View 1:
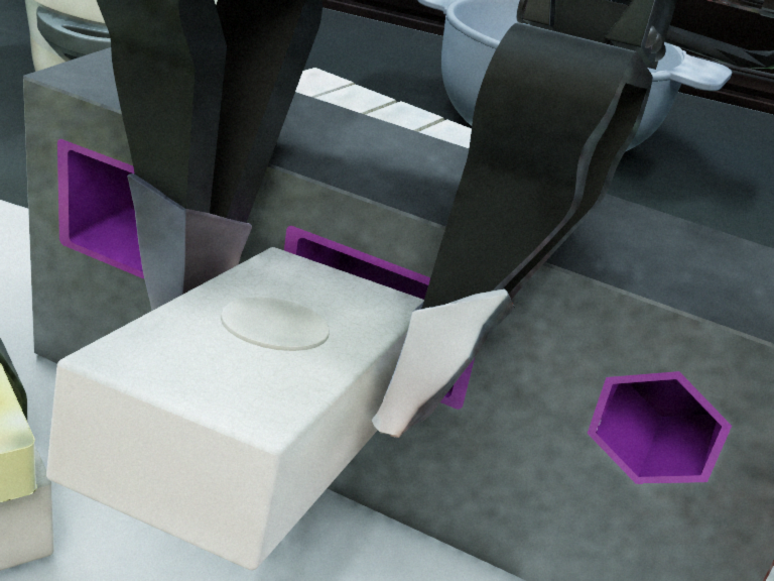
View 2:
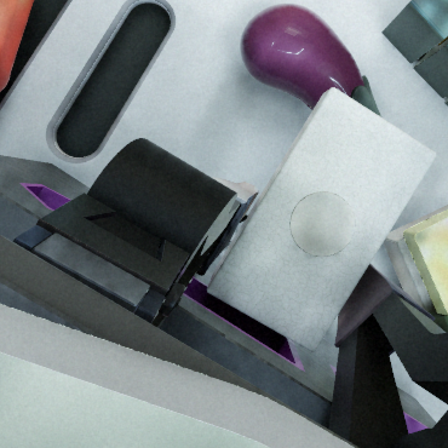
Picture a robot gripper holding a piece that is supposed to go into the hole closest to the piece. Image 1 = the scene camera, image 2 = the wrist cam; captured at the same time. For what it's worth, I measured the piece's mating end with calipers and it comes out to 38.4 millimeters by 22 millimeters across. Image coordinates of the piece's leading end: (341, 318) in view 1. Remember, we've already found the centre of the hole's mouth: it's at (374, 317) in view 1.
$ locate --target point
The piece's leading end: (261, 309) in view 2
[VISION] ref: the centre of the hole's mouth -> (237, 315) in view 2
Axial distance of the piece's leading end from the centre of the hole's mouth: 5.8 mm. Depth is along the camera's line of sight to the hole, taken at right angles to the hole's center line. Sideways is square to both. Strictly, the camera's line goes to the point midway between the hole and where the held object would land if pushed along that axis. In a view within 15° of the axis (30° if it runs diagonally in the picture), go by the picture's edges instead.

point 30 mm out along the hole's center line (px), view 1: (307, 385)
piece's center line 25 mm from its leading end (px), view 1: (290, 358)
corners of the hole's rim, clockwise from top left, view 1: (298, 236), (473, 302), (450, 399), (286, 331)
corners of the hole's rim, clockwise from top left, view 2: (186, 273), (286, 337), (295, 364), (177, 289)
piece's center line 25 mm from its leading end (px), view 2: (301, 243)
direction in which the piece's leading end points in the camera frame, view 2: [-0.53, 0.85, 0.01]
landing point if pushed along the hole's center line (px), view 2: (251, 324)
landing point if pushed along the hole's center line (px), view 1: (353, 307)
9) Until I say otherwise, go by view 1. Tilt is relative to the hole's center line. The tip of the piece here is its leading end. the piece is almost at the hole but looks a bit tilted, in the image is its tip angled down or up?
its tip is angled down.
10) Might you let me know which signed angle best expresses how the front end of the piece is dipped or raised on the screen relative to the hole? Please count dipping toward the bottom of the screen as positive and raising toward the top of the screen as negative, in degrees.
+2°
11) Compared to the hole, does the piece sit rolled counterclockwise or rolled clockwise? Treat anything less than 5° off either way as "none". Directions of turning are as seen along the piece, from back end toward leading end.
none
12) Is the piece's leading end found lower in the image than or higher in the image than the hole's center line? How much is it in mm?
higher, 4.9 mm
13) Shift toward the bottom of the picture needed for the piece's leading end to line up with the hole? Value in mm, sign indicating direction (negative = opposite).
4.9
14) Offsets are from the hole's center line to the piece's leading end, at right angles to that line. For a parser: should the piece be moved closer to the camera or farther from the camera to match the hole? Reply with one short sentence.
It should be moved closer to the camera.
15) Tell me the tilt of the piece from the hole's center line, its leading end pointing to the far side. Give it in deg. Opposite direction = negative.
10
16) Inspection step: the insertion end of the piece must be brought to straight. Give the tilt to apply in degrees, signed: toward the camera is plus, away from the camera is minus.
10°
